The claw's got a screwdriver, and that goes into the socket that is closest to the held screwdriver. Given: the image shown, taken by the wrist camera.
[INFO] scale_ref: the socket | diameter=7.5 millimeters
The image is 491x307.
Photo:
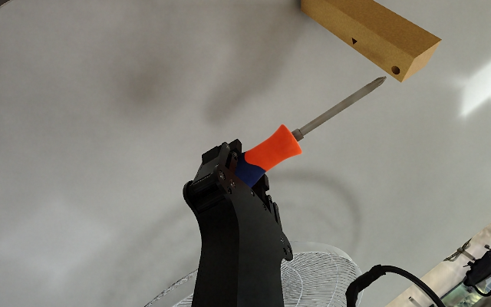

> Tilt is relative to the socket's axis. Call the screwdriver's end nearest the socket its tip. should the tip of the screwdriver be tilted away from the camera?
yes
